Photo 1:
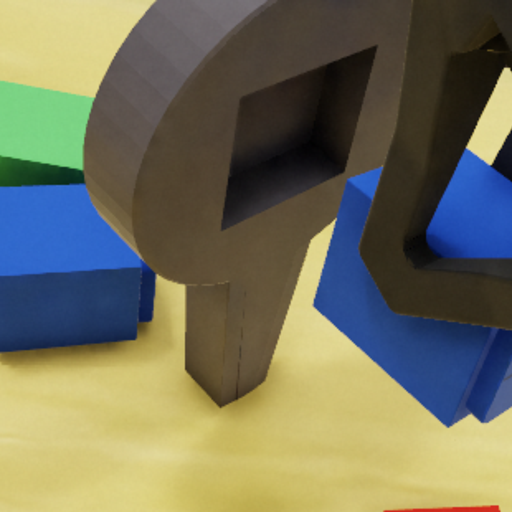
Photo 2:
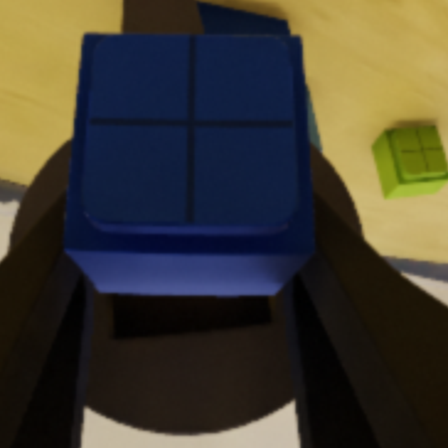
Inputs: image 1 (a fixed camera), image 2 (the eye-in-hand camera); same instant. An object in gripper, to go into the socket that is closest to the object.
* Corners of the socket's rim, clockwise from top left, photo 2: (100, 186), (255, 170), (279, 321), (108, 339)
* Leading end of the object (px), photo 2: (188, 211)
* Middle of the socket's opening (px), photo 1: (298, 139)
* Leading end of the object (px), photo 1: (385, 222)
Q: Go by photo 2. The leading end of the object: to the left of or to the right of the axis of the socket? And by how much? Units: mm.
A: 1 mm right
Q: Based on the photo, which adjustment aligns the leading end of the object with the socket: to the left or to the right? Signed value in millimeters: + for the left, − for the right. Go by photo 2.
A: 1
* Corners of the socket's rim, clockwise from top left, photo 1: (240, 97), (378, 44), (344, 172), (220, 231)
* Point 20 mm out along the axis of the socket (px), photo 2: (183, 225)
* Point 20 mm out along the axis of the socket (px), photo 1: (361, 196)
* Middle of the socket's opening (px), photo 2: (185, 253)
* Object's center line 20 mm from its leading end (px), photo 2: (189, 179)
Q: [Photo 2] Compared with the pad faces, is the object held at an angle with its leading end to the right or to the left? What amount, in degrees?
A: 0°
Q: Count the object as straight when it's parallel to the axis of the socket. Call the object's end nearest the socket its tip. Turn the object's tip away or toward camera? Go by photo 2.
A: toward
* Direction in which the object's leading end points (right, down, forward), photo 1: [-0.70, -0.59, 0.40]
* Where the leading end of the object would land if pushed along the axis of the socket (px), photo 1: (294, 140)
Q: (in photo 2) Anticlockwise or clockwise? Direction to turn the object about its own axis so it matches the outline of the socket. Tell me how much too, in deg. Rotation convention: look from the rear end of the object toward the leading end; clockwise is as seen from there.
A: 7° anticlockwise
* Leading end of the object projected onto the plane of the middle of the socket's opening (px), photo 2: (191, 253)
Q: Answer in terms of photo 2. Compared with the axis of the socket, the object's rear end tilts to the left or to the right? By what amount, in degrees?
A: 1° right
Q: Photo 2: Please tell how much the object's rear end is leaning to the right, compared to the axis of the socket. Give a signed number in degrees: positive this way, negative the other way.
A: 1
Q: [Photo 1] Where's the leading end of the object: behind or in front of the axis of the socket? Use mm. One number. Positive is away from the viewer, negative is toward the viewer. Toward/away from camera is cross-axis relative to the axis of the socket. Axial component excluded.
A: -1
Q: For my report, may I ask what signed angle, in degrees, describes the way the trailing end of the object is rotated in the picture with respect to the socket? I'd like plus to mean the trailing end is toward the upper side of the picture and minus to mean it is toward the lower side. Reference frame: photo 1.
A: +3°
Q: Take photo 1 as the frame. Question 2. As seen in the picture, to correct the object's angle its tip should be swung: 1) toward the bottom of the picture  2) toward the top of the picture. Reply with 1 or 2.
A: 2
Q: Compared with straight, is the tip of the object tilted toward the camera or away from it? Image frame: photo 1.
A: The tip is tilted 4° away from the camera.
